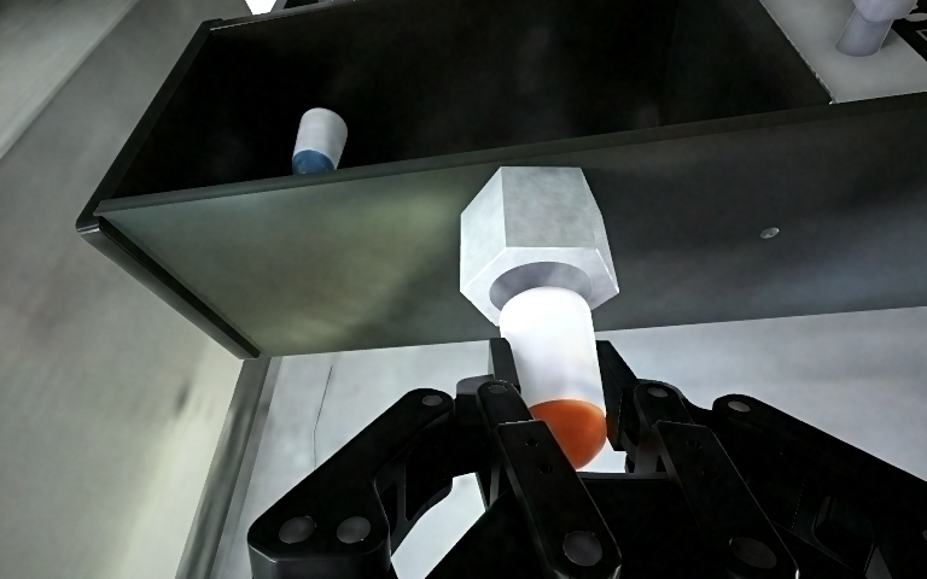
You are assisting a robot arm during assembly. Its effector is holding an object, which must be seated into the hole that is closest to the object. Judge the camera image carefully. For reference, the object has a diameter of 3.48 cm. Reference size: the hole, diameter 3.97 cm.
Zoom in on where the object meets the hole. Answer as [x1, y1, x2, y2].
[360, 190, 670, 500]
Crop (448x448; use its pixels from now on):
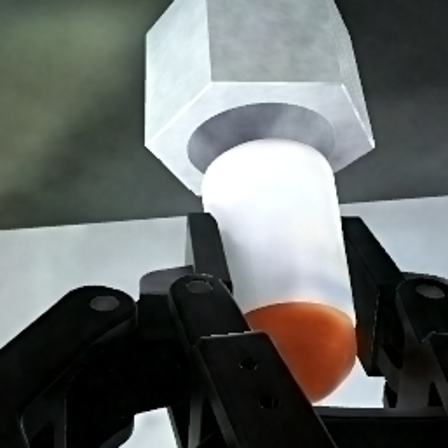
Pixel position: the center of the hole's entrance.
(260, 147)
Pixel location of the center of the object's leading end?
(265, 176)
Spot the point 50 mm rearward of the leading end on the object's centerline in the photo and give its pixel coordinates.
(291, 352)
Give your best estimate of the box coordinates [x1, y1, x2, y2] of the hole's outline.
[186, 102, 335, 185]
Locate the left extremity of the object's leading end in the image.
(204, 184)
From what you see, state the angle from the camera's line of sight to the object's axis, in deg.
51 deg
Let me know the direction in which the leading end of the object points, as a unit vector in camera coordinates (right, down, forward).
[0.00, -0.74, 0.68]
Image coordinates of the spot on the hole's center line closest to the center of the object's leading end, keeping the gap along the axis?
(262, 167)
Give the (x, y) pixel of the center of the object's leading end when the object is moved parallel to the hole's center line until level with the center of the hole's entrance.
(263, 157)
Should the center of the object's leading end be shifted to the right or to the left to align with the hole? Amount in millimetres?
Left, 0.4 mm
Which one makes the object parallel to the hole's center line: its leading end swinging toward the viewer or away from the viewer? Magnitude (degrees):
Toward, 8 deg
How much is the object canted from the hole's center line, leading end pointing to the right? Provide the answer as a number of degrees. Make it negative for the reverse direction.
-2
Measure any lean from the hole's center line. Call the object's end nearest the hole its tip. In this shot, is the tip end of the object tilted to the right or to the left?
It's tilted to the left.
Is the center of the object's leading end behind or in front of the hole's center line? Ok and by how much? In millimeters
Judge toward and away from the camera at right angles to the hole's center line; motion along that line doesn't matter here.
Behind, 5.0 mm
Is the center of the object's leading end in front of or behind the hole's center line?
Behind
